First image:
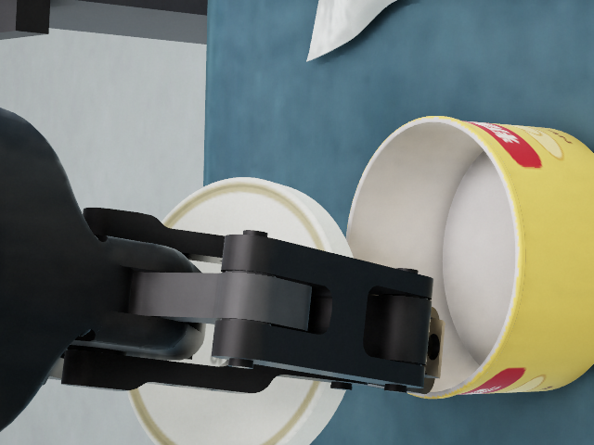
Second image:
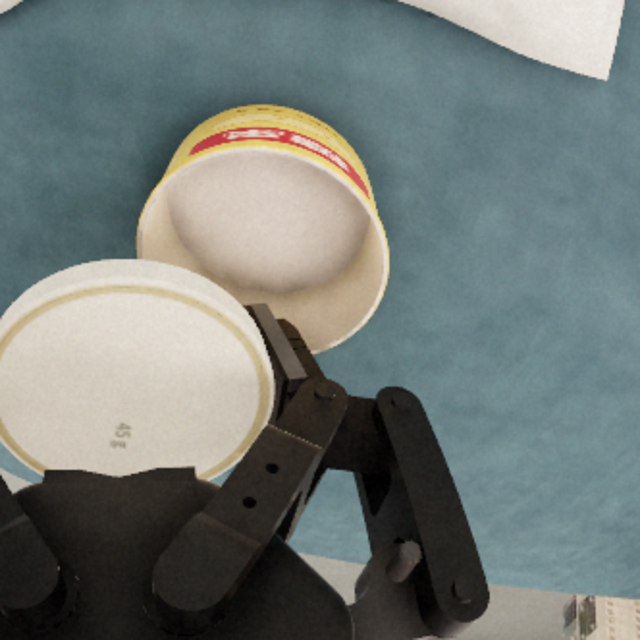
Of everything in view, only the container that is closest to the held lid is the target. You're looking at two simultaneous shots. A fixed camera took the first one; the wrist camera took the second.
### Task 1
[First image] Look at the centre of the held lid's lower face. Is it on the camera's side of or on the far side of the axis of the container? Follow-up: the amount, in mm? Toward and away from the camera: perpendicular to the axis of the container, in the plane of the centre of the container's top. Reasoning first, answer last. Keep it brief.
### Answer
The first image: leading end at (246,327), container at (425,257)
The second image: leading end at (127,387), container at (260,268)
Let g be the gap along the axis, d the offset away from the first image's camera, and s the offset downward in the first image
s ≈ 18.1 mm
In the first image it looks 45.4 mm out along the axis: 0.79 g + 0.62 d - 0.02 s = 45.4
In the second image it looks -29.4 mm across the axis (right is positive): -1.0 d + 0.04 s = -29.4
Solving: g = 34.3 mm, d = 30.1 mm
Answer: far side, 30.1 mm
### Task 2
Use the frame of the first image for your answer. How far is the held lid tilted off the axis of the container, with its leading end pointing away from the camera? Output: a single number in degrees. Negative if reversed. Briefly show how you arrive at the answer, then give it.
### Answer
Leading end at (246,327)
10 mm back along its center line: (219,322)
If it were straight, that would be at (212,327)
The difference has a component of 5.5 px towards the camera
At about 2.01 px/mm, that's 5.5 / 2.01 = 2.7 mm
Its back end leans asin(2.7 / 10) = 16° that way, so its leading end points away from the camera
Answer: 16
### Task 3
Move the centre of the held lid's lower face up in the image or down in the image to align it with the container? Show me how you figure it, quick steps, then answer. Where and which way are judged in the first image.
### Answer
Leading end at (246,327), container at (425,257)
Gap along the axis ≈ 34.5 mm
Pushed straight on, it lands at (355,326)
Its miss has a component of 69.3 px down in the image
Scale that way ≈ 3.83 px/mm
Offset = 69.3 / 3.83 = 18.1 mm
Answer: up
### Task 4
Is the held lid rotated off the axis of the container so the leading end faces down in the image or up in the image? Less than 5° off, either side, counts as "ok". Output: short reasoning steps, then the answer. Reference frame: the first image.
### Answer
Leading end at (246,327)
10 mm back along its center line: (219,322)
If it were straight, that would be at (212,327)
The difference has a component of 5.5 px up in the image
At about 3.96 px/mm, that's 5.5 / 3.96 = 1.4 mm
Its back end leans asin(1.4 / 10) = 8° that way, so its leading end points down in the image
Answer: down
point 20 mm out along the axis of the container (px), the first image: (361,255)
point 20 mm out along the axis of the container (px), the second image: (253,315)
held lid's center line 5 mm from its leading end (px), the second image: (126,400)
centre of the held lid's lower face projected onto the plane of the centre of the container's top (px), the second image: (159,303)
